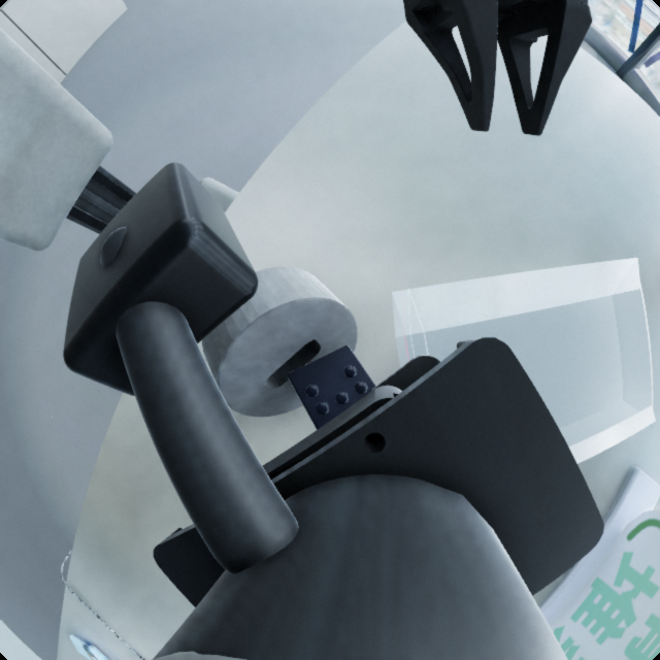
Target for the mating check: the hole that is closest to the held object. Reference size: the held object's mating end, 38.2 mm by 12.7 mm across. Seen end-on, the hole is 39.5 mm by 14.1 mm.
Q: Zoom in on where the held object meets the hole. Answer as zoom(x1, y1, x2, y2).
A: zoom(230, 250, 390, 410)
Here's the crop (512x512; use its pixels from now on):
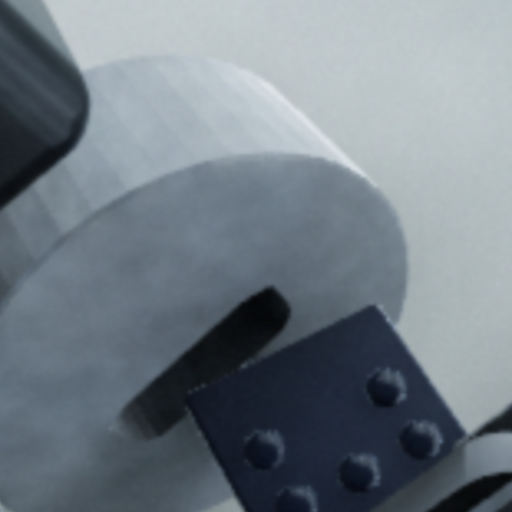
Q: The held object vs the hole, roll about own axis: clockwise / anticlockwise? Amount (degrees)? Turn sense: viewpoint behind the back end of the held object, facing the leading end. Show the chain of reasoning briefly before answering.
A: Across its leading end, its midline runs from [185, 406] to [375, 311]
Matched to the hole, that would run from [196, 418] to [370, 295]
So it's rolled about 21° clockwise
Final answer: 21 degrees clockwise
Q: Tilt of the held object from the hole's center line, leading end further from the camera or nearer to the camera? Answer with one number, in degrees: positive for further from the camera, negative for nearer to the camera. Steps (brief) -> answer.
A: If it were straight, the held object would be seen about 54° from end-on
It's seen about 64° from end-on
Its back end leans 64 - 54 = 10° further from the camera, so its leading end points nearer to the camera
Final answer: -10
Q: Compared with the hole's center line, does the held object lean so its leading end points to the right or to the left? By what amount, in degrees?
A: 5 degrees right
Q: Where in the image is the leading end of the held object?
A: [282, 358]
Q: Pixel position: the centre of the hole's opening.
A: [203, 369]
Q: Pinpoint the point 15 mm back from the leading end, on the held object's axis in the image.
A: [323, 426]
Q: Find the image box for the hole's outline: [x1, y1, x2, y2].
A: [111, 286, 290, 441]
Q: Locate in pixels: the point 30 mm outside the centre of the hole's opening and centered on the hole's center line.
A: [284, 486]
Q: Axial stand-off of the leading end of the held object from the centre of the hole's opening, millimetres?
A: 9.4 mm
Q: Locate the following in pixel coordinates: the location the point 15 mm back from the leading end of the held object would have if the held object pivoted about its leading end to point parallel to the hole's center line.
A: [326, 415]
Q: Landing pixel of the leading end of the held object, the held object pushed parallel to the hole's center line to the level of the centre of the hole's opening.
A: [257, 325]
